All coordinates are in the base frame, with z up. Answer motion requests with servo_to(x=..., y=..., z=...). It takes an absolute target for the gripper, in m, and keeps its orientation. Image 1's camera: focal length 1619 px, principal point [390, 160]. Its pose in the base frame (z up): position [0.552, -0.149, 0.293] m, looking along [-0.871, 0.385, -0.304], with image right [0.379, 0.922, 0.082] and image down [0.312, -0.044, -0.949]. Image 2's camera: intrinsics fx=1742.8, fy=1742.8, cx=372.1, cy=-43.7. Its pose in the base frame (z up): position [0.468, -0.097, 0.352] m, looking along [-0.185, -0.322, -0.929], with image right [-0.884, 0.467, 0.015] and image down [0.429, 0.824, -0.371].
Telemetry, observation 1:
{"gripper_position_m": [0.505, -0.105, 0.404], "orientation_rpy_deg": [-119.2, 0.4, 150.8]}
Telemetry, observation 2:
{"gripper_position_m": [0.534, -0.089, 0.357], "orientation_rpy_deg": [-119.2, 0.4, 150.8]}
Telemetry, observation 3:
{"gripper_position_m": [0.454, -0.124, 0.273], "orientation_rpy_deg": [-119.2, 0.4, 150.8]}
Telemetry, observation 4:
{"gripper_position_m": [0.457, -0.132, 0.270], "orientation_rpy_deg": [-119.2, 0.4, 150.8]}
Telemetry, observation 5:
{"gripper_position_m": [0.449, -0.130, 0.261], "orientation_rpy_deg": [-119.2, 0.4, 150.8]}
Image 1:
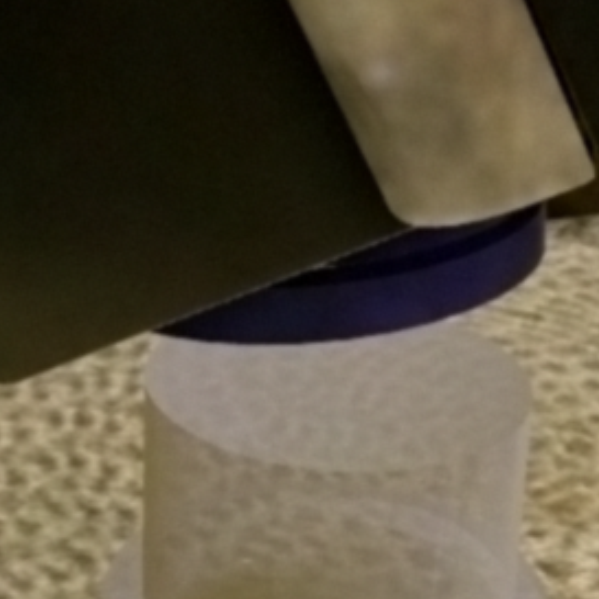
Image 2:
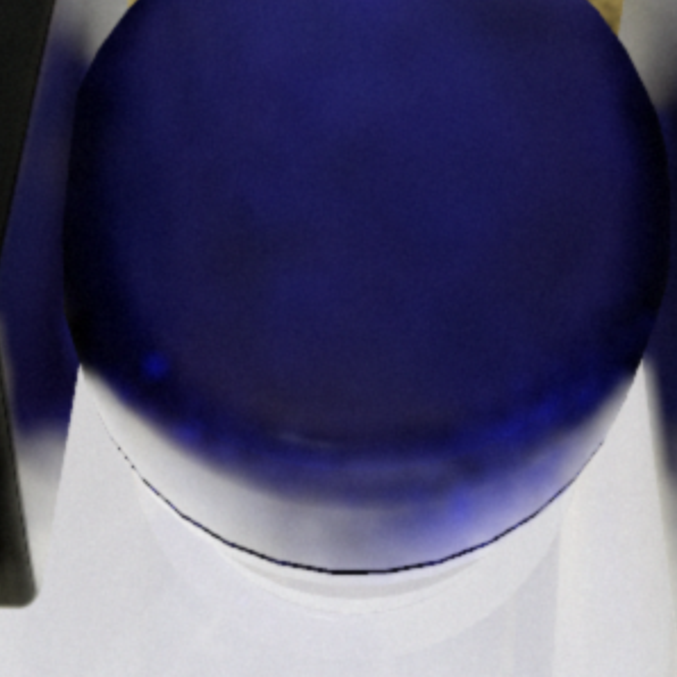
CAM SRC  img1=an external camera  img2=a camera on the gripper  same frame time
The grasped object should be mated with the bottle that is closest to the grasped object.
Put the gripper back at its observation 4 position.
servo_to(x=0.457, y=-0.132, z=0.270)
